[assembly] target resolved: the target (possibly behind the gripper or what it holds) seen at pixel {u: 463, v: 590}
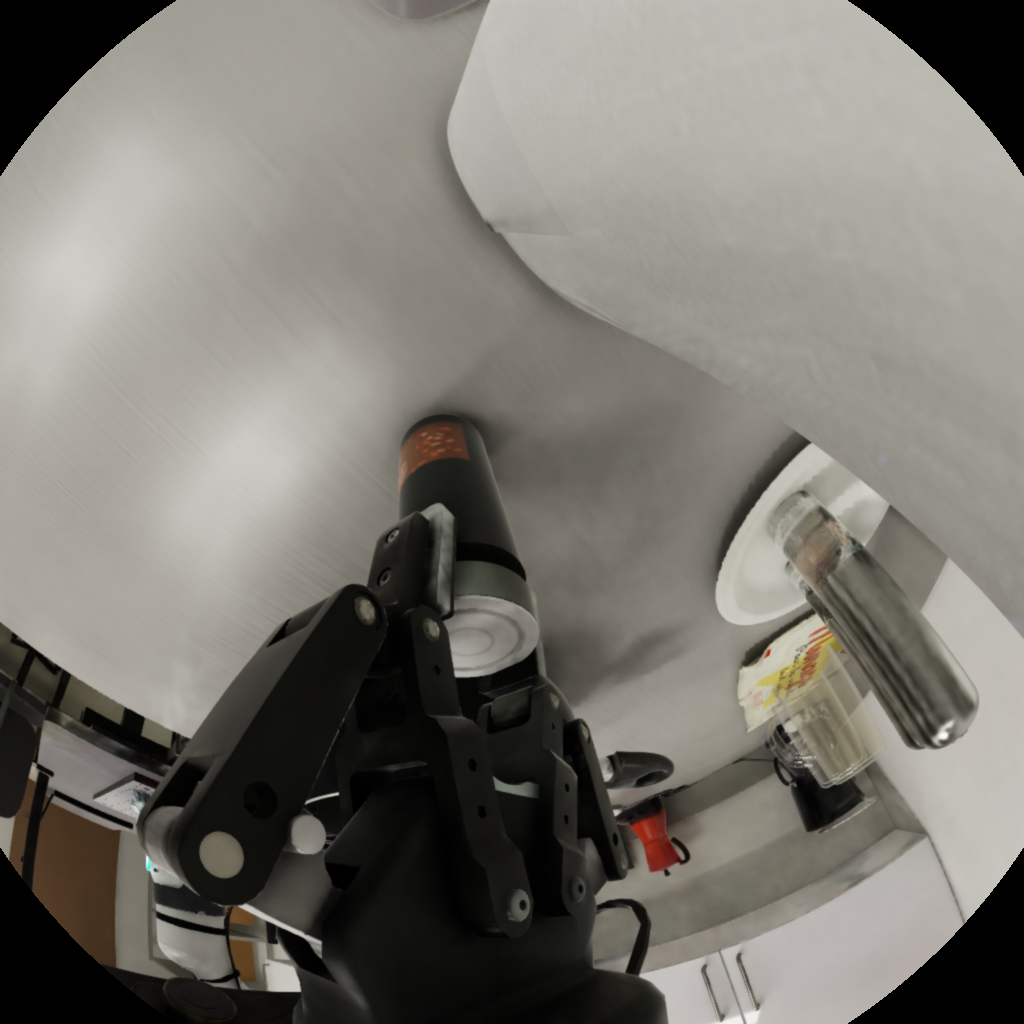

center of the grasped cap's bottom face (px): (466, 607)
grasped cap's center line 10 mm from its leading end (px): (467, 634)
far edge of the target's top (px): (470, 628)
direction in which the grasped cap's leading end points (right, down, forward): [-0.12, -0.62, 0.77]
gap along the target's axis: 7 mm
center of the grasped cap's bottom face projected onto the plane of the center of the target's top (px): (463, 591)
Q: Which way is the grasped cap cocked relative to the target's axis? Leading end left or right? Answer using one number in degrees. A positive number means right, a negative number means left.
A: 5
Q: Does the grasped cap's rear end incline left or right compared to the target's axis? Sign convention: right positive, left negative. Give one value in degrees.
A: -5
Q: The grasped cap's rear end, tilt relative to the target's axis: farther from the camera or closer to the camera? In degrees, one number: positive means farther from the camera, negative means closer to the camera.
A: 1
